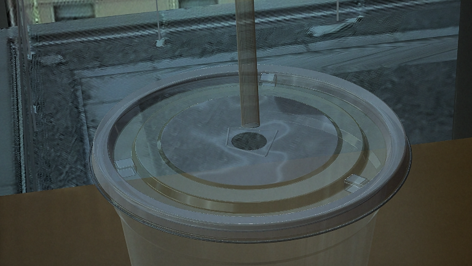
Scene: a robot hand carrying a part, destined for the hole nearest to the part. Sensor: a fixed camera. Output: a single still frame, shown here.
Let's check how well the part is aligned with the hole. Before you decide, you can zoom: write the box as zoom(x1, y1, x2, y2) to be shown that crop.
zoom(170, 10, 340, 180)
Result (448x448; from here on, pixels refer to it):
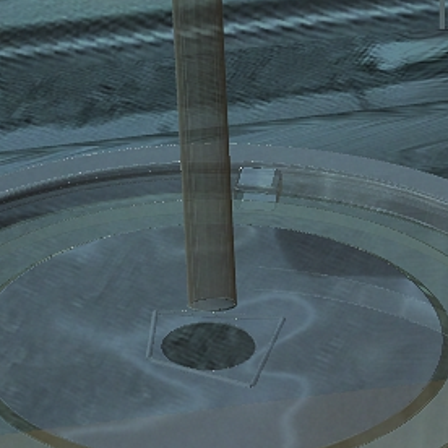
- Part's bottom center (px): (212, 305)
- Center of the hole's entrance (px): (221, 342)
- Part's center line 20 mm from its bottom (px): (204, 142)
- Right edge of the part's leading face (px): (237, 304)
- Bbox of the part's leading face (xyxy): [187, 298, 237, 312]
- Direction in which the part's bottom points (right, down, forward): [0.05, 0.96, 0.28]
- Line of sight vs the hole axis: 60°
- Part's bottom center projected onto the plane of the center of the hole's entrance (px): (213, 325)
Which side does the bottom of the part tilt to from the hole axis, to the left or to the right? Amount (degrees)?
1° right
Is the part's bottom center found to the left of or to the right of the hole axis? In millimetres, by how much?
0.9 mm left
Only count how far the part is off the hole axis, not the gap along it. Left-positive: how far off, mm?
0.9 mm
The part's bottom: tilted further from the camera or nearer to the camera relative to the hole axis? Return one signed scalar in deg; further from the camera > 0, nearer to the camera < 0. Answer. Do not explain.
-14
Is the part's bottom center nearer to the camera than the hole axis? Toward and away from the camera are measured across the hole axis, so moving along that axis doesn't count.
No
